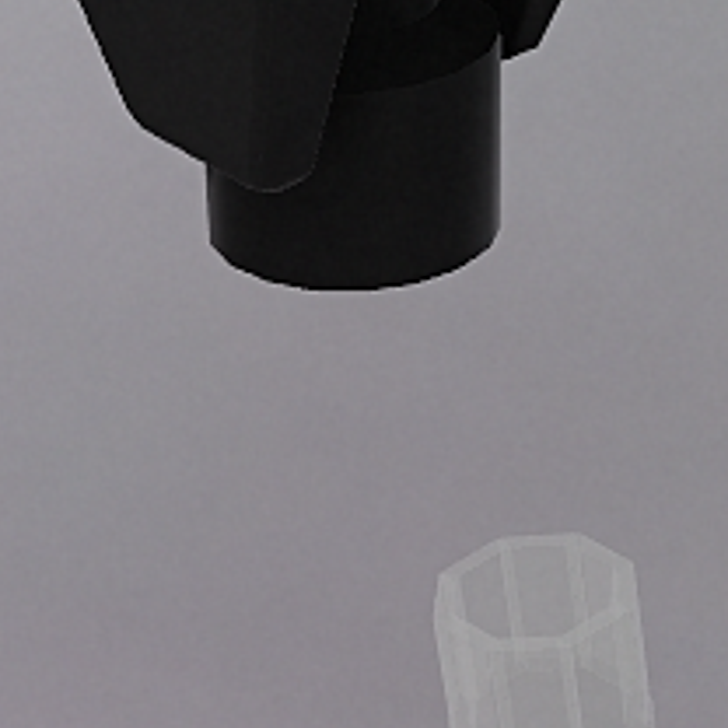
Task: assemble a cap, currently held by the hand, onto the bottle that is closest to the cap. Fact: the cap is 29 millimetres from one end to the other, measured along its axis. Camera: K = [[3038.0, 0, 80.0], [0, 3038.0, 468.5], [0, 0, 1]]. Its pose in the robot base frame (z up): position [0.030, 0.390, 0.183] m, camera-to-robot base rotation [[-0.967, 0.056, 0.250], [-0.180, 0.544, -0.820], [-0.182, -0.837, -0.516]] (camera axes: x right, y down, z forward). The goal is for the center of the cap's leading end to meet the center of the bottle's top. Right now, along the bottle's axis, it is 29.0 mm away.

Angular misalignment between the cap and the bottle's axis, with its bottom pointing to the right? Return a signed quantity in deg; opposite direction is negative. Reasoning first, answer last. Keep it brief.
Bottom at [353, 224]
10 mm back along its center line: [347, 78]
If it were straight, that would be at [331, 80]
The difference has a component of 16.3 px to the right
At about 16.49 px/mm, that's 16.3 / 16.49 = 1.0 mm
Its back end leans asin(1.0 / 10) = 6° that way, so its bottom points to the left
Answer: -6

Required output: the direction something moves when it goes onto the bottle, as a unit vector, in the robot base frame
[0.00, 0.00, -1.00]

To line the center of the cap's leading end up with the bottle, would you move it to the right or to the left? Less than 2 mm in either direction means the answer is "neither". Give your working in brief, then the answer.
Bottom at [353, 224], bottle at [532, 590]
Gap along the axis ≈ 29.0 mm
Pushed straight on, it lands at [411, 601]
Its miss has a component of 121.3 px to the left
Scale that way ≈ 14.96 px/mm
Offset = 121.3 / 14.96 = 8.1 mm
Answer: Right

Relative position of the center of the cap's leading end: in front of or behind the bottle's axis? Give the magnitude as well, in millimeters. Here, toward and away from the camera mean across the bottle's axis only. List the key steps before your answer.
Bottom at [353, 224], bottle at [532, 590]
Gap along the axis ≈ 29.0 mm
Pushed straight on, it lands at [411, 601]
Its miss has a component of 5.1 px away from the viewer
Scale that way ≈ 8.47 px/mm
Offset = 5.1 / 8.47 = 0.6 mm
Answer: Behind, 0.6 mm

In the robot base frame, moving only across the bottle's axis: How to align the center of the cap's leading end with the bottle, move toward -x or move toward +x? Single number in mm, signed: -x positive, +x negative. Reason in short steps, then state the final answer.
Move to the right ≈ 8.1 mm, along [-0.99, -0.15, 0.00]
Move away from the viewer ≈ -0.6 mm, along [0.15, -0.99, 0.00]
x: 8.1 × -0.99 + -0.6 × 0.15 = -8.1 mm
Answer: 8.1

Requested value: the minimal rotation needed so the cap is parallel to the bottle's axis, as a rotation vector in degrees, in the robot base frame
[-1, 6, 0]

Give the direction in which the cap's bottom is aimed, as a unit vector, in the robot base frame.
[0.10, 0.02, -1.00]

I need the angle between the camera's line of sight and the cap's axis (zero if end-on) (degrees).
63°

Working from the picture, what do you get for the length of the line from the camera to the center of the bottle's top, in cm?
20.6 cm
